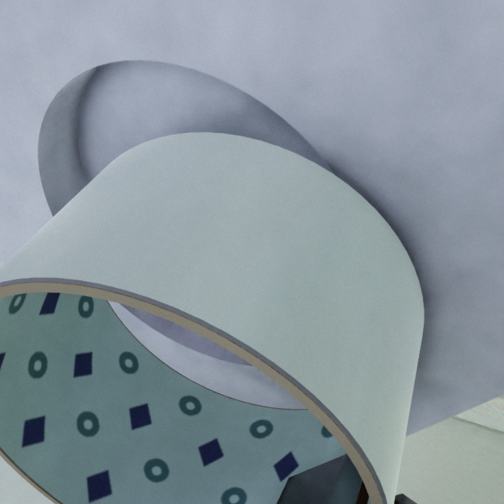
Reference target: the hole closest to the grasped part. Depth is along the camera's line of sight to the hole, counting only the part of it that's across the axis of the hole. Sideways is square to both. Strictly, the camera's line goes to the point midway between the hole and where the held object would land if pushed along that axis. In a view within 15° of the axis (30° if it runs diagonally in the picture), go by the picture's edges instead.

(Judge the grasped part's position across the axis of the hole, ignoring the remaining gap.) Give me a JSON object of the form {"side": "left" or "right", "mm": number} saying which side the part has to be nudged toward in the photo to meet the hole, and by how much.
{"side": "left", "mm": 16.7}
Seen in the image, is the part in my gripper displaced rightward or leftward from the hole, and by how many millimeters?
Rightward, 16.7 mm
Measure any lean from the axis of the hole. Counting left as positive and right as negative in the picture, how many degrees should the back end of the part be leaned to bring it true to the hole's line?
3°
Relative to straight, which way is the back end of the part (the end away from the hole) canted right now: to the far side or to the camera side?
Camera side
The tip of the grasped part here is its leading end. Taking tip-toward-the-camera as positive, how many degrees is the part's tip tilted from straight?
-6 degrees
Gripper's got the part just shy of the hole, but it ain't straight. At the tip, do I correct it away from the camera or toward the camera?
Toward
